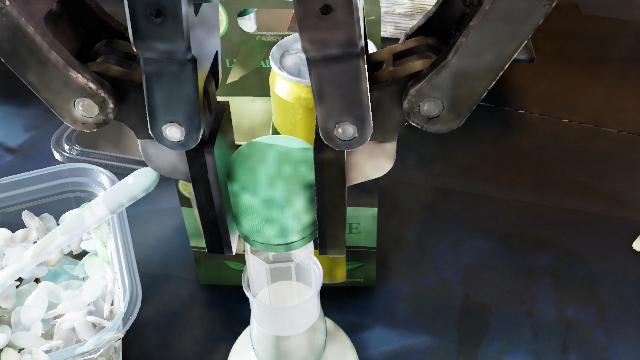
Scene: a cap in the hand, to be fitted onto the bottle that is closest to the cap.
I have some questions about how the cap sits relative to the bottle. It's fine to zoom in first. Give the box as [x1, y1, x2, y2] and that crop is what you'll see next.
[200, 130, 380, 310]
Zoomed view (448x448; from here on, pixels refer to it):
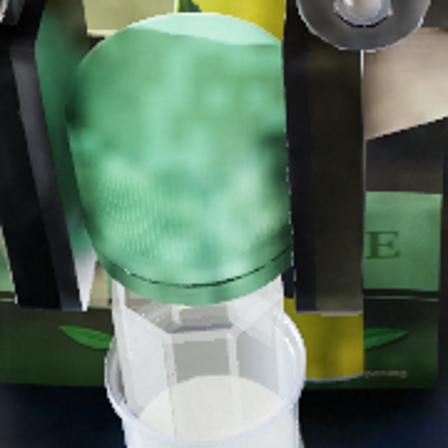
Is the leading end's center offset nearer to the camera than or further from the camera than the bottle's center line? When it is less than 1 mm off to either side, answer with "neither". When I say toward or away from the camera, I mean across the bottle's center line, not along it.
Further
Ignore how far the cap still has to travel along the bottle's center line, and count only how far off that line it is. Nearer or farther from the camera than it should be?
farther
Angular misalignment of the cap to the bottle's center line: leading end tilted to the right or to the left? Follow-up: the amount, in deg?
1° right
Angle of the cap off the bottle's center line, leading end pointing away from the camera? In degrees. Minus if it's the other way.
3
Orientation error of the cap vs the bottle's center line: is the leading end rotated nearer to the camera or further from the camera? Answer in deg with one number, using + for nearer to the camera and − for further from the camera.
-3
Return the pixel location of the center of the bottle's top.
[196, 277]
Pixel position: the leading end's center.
[200, 221]
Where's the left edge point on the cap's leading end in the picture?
[90, 234]
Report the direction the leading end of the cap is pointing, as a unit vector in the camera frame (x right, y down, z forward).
[0.04, 0.72, 0.69]
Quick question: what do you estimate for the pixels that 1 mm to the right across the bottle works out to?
8.8
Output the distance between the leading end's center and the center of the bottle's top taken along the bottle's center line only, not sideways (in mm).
6.1
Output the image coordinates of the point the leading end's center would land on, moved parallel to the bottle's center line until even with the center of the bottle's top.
[204, 259]
